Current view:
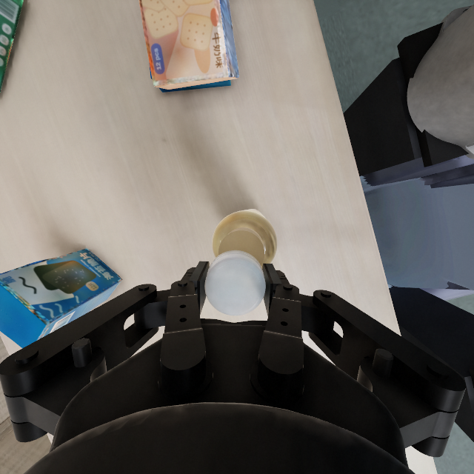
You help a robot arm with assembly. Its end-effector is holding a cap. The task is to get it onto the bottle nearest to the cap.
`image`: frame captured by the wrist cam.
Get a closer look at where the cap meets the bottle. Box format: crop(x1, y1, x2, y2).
crop(140, 180, 310, 350)
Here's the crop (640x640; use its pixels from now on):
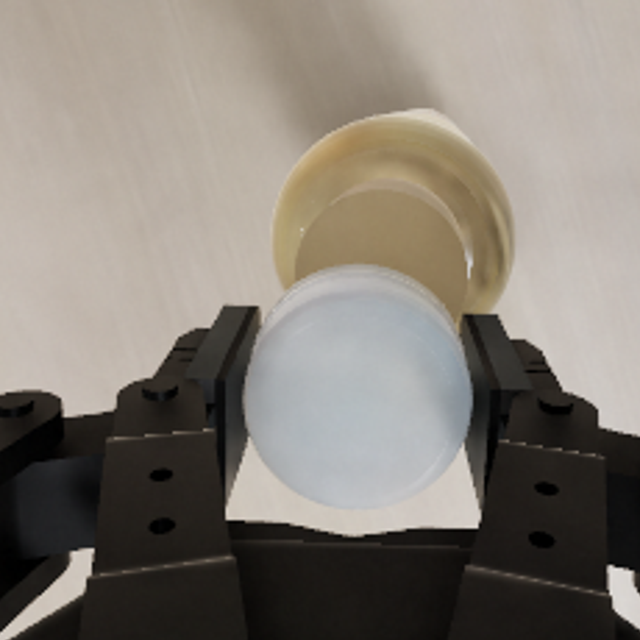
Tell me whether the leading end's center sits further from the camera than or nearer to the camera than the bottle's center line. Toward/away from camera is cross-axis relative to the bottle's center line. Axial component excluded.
further
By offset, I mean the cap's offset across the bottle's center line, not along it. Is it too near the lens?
No
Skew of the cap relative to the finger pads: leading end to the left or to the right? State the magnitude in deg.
0°
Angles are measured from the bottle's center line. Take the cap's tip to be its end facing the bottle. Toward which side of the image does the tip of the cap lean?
Left
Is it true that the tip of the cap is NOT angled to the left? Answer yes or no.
no
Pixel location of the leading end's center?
(358, 366)
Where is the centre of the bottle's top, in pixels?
(380, 276)
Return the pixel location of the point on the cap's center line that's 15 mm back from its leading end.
(357, 395)
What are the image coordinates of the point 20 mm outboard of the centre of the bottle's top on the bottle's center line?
(372, 300)
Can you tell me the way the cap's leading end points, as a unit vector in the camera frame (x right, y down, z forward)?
[0.00, -0.15, 0.99]
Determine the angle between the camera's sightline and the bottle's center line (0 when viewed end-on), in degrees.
13°
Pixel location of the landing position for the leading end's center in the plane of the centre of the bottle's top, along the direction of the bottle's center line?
(362, 353)
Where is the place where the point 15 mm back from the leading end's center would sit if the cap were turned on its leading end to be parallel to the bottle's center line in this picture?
(350, 393)
